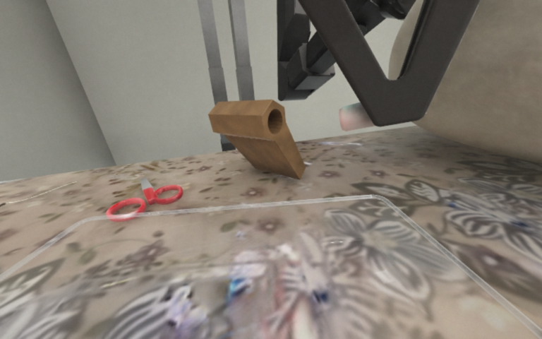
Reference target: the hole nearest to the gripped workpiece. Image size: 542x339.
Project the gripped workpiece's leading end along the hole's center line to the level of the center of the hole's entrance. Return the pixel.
[286, 118]
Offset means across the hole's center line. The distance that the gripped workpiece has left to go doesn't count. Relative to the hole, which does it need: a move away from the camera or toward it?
toward
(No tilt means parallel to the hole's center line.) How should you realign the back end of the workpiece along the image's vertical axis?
Tilt it down
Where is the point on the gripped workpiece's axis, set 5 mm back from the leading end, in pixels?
[353, 117]
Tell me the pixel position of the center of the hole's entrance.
[275, 121]
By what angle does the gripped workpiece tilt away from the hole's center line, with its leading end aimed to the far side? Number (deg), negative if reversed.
-8
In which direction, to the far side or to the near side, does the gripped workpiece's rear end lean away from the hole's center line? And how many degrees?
Far side, 8°
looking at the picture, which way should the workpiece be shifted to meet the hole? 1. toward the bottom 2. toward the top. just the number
1
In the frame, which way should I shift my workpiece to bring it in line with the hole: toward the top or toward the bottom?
bottom
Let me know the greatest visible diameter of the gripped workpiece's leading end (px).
25 px
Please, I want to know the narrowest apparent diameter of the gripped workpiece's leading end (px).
4 px
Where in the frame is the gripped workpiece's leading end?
[341, 120]
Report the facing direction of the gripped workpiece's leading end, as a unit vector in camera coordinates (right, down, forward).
[-0.85, 0.10, 0.52]
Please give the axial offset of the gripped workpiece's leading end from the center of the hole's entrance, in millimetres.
28.9 mm
